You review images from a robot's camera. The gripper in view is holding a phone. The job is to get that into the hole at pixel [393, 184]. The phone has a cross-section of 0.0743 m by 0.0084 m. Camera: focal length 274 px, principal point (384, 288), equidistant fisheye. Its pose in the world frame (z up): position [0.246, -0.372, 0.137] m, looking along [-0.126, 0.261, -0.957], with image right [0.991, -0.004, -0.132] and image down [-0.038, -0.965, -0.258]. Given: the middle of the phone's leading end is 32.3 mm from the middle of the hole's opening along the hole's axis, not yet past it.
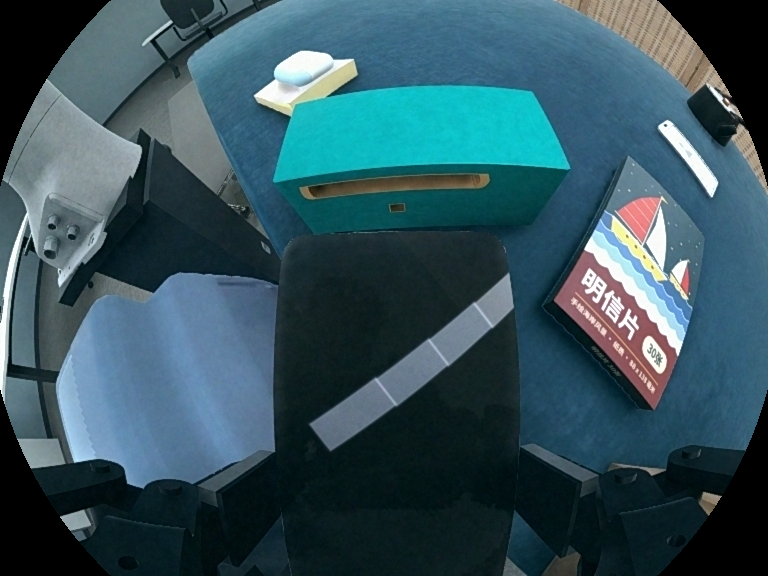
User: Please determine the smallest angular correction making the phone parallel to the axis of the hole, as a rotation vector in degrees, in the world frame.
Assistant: [1, 0, -1]
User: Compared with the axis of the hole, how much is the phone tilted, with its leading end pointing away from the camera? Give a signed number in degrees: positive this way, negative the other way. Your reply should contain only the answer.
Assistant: 1
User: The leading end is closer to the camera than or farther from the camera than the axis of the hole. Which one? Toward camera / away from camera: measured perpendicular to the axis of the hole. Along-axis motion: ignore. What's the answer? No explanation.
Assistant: Closer
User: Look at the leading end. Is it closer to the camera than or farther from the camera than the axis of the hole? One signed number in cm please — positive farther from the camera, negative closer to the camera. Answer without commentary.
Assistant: -1.51
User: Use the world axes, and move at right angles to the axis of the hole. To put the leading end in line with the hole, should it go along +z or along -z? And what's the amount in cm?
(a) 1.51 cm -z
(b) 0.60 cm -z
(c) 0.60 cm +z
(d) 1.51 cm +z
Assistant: a
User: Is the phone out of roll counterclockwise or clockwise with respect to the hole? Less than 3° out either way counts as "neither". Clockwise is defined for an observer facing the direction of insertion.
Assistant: Clockwise
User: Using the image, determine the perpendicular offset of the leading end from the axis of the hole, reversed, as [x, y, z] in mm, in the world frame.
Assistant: [-1.3, 0.0, -15.1]
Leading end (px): (394, 234)
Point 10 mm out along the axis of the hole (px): (393, 203)
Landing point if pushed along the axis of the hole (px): (392, 161)
